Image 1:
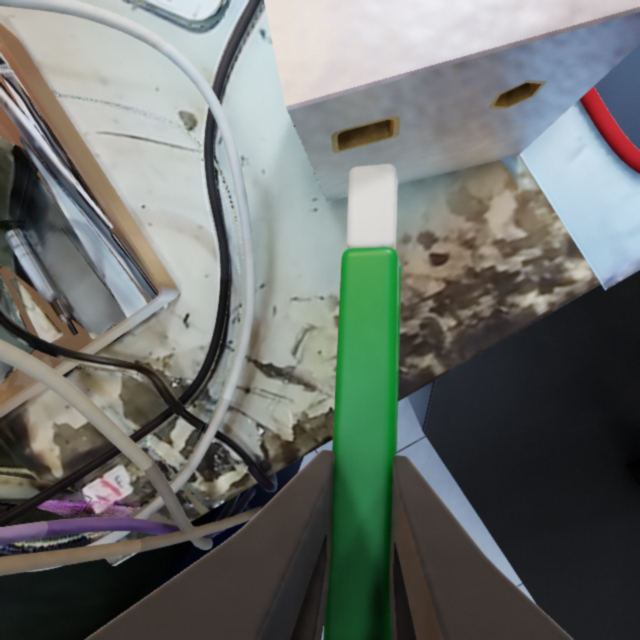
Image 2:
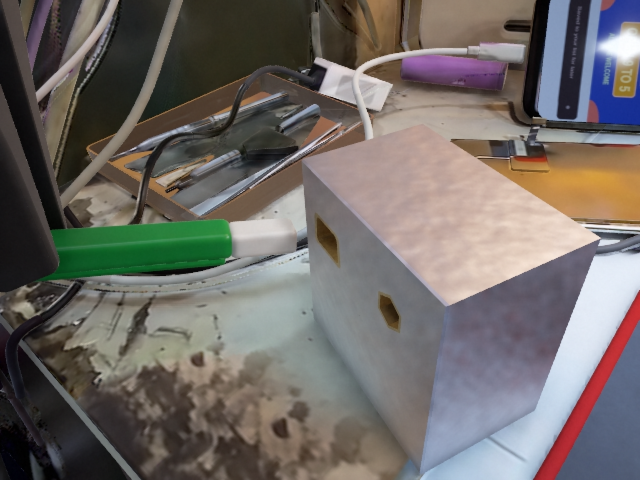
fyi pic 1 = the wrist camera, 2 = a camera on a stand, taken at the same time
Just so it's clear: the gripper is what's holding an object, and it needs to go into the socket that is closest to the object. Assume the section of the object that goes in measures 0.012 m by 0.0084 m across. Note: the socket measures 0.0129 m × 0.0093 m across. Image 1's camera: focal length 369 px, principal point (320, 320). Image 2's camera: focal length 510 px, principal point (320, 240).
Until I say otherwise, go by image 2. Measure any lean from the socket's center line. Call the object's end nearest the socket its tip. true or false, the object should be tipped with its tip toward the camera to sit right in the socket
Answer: false
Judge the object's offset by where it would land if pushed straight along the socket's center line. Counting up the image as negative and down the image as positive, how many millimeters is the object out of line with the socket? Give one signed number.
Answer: -4.1 mm
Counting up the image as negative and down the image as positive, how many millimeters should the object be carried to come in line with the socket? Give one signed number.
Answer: +4.1 mm
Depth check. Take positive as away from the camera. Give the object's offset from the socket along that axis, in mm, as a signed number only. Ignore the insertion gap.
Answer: -3.4
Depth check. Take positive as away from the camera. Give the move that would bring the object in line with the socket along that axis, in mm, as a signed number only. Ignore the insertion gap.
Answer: +3.4
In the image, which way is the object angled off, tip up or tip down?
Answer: Tip down
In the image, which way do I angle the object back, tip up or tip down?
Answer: Tip up
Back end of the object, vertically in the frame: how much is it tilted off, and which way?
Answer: 14°, up
